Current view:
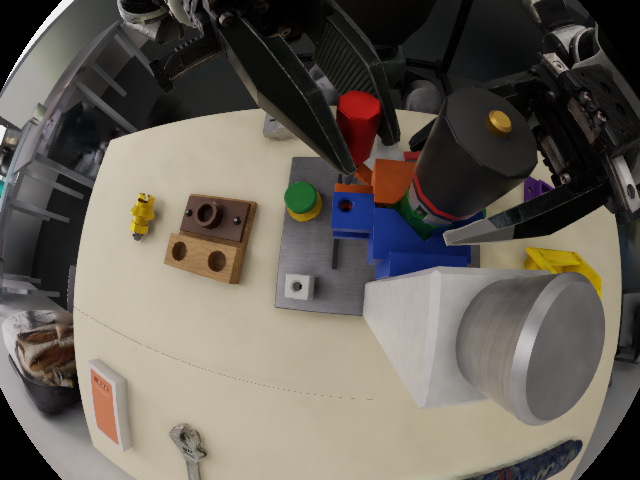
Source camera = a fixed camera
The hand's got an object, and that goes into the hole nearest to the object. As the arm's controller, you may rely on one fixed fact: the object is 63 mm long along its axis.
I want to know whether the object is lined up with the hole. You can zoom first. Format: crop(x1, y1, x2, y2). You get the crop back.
crop(290, 130, 390, 230)
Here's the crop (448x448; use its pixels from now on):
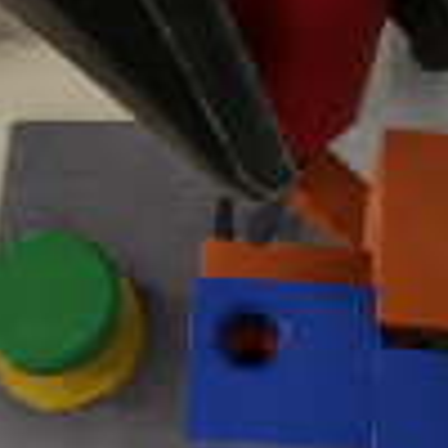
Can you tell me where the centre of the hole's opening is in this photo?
x=251, y=335
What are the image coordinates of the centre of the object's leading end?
x=255, y=239
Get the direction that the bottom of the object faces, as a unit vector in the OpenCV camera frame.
[0.03, 0.22, 0.98]
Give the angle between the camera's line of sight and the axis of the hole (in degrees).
19°
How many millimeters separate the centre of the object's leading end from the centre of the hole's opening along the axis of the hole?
8 mm
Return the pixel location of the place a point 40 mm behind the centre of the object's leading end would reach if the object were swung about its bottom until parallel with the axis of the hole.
x=253, y=62
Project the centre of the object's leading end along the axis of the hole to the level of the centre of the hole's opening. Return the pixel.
x=255, y=262
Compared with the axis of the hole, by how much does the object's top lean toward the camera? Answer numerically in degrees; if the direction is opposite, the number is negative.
-1
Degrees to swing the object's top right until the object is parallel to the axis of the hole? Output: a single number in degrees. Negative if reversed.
-4
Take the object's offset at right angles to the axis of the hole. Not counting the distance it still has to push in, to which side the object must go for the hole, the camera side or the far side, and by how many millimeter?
To the camera side, 10 mm.
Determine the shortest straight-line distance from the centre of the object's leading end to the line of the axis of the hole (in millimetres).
10 mm
